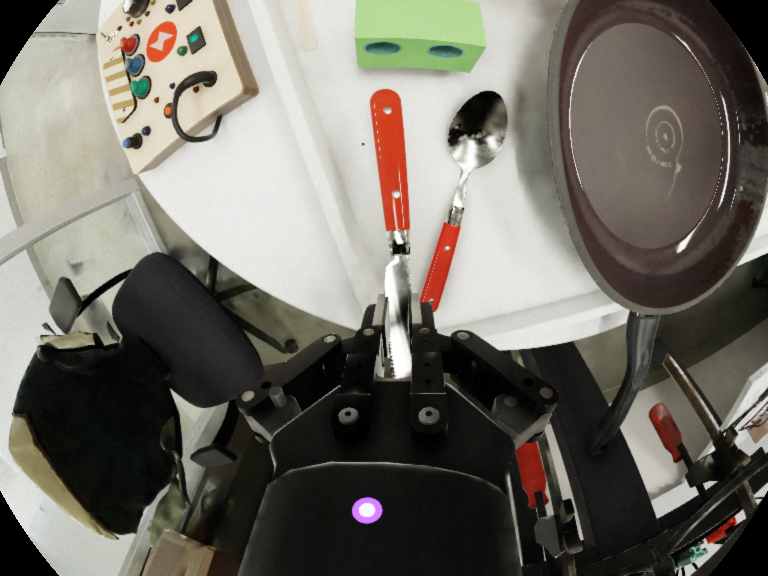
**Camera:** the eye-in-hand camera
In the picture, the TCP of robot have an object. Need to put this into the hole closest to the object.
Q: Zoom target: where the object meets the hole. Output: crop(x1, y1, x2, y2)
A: crop(320, 20, 520, 220)
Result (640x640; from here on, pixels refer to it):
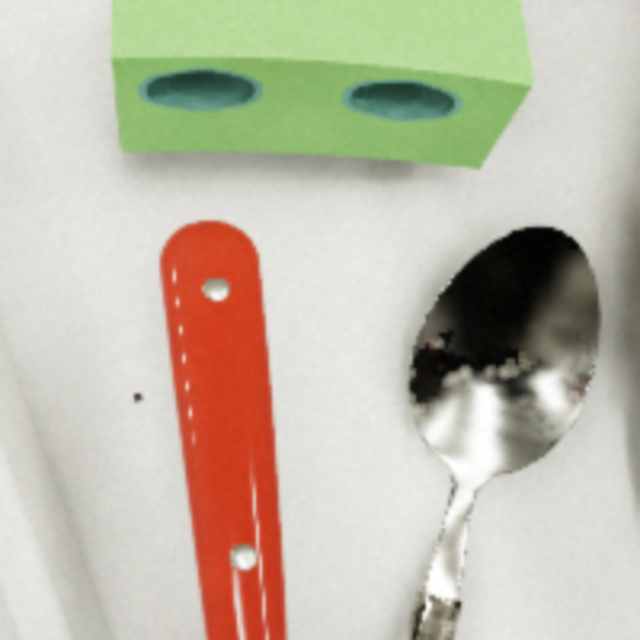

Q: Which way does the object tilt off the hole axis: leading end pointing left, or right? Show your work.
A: Leading end at (205, 222)
50 mm back along its center line: (230, 468)
If it were straight, that would be at (208, 468)
The difference has a component of 21.8 px right
At about 5.6 px/mm, that's 21.8 / 5.6 = 3.9 mm
Its rear end leans asin(3.9 / 50) = 4° that way, so its leading end points left
Final answer: Left

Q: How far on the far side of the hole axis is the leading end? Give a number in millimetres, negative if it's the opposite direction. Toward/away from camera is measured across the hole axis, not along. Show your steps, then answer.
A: Leading end at (205, 222), hole at (200, 90)
Gap along the axis ≈ 23.6 mm
Pushed straight in, it lands at (203, 123)
Its miss has a component of 33.1 px away from the camera
Scale that way ≈ 2.68 px/mm
Offset = 33.1 / 2.68 = 12.4 mm
Final answer: +12.4

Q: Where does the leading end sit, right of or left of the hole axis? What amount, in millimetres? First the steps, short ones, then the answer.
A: Leading end at (205, 222), hole at (200, 90)
Gap along the axis ≈ 23.6 mm
Pushed straight in, it lands at (203, 123)
Its miss has a component of 2.4 px right
Scale that way ≈ 5.35 px/mm
Offset = 2.4 / 5.35 = 0.4 mm
Final answer: Right, 0.4 mm
